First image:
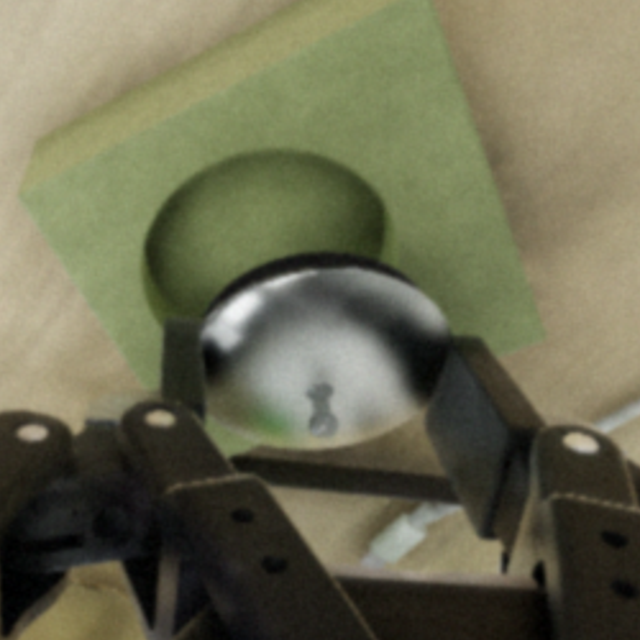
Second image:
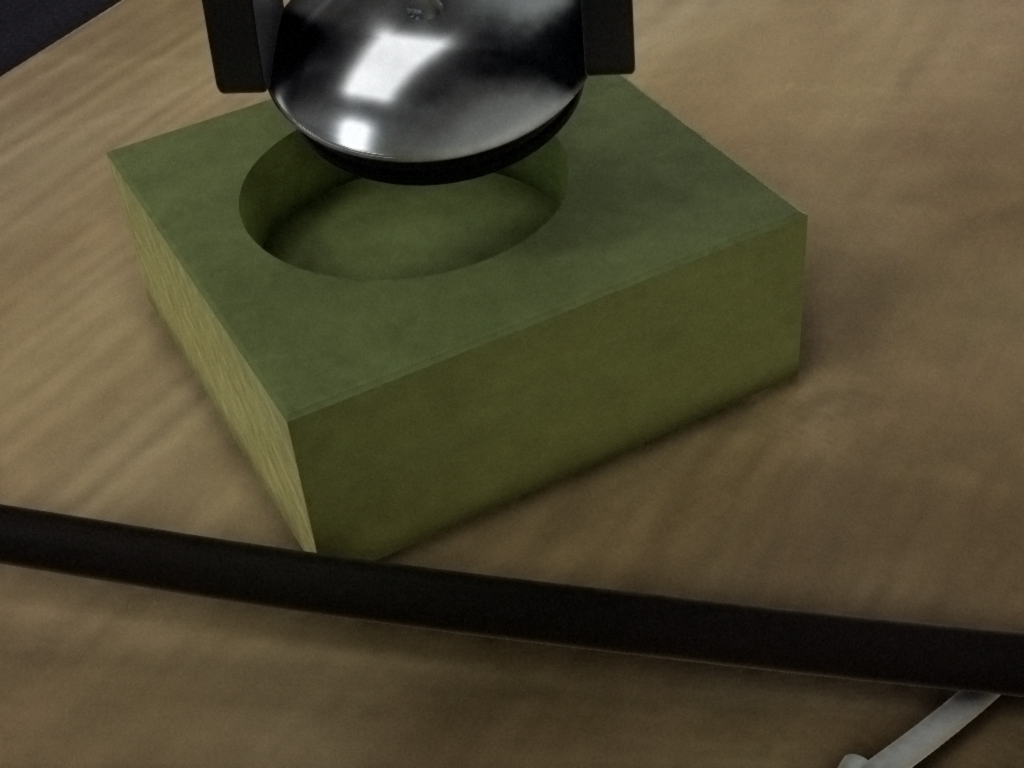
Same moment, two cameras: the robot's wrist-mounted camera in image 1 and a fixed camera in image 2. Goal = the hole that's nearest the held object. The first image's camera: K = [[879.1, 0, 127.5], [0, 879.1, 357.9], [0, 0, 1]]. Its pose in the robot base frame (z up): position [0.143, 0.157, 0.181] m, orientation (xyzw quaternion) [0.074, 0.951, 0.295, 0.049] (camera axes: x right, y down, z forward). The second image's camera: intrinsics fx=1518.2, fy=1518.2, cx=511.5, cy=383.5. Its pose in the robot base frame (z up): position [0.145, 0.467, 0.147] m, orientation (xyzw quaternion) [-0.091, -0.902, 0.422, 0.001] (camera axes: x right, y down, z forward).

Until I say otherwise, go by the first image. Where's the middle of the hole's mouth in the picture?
(268, 270)
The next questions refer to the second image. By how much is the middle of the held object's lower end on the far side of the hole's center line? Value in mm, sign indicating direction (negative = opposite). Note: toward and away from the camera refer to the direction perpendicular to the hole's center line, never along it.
-5.2
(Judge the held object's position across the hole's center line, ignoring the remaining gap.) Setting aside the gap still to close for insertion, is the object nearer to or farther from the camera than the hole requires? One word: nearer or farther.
nearer
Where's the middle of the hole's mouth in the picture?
(404, 180)
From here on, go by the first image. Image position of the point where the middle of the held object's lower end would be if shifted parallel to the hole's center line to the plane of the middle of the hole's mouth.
(301, 288)
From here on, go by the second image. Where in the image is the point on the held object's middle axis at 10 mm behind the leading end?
(428, 29)
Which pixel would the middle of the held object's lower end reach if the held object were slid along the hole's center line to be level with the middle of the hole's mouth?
(449, 192)
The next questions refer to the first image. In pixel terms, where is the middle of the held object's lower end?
(312, 340)
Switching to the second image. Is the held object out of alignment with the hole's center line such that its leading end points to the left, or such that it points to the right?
right
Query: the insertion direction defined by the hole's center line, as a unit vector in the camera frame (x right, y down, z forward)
[0.08, 0.76, 0.64]
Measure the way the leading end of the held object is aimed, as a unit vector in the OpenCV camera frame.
[0.08, 0.61, 0.79]
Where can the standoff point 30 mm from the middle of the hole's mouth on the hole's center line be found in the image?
(380, 14)
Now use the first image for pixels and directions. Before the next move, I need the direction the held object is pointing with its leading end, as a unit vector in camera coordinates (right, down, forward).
[0.05, -0.73, 0.69]
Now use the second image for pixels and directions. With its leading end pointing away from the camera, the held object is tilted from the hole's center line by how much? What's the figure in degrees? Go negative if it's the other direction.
11.8
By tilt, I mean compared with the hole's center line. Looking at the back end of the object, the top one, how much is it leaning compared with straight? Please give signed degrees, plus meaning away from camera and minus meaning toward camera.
-11.8°
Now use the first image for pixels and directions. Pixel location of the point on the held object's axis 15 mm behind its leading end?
(320, 396)
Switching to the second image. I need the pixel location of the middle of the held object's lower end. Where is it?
(436, 80)
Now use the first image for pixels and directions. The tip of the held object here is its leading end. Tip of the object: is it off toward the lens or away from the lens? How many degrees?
Toward the lens, 11.4°
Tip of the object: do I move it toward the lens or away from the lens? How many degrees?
Away from the lens, 11.4°
